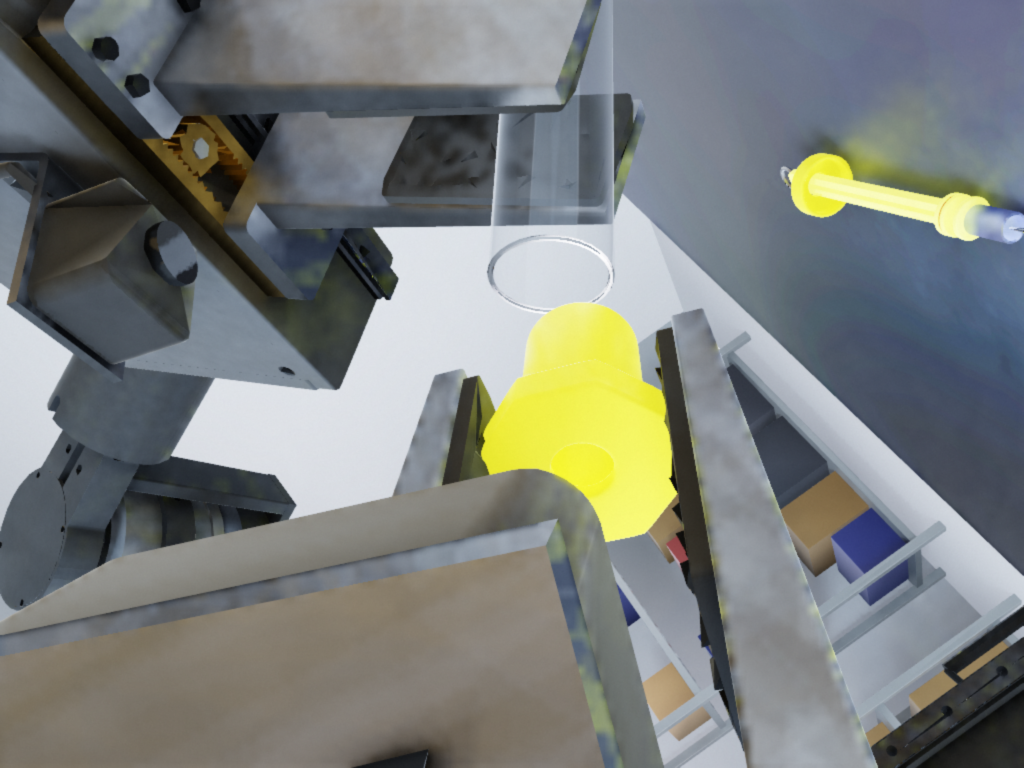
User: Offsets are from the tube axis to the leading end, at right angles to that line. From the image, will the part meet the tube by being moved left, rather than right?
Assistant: Yes
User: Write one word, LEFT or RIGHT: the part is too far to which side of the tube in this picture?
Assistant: RIGHT
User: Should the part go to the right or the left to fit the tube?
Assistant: It should go to the left.
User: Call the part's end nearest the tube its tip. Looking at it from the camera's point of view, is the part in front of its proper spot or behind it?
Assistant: behind
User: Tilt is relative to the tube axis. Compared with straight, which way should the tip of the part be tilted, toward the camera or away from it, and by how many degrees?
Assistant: Toward the camera, 27.7°
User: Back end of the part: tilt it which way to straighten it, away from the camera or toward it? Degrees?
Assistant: Away from the camera, 27.7°
